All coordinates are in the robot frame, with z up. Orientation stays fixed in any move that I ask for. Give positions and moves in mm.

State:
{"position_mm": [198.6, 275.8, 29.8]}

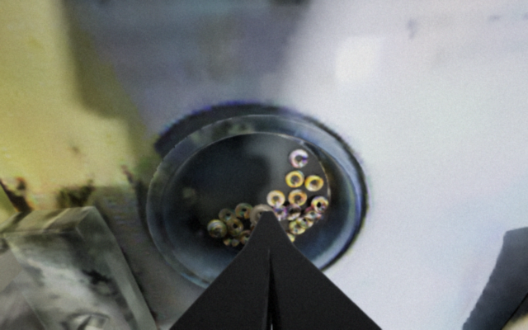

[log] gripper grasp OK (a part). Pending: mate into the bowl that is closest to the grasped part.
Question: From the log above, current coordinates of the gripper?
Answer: [198.6, 275.8, 29.8]
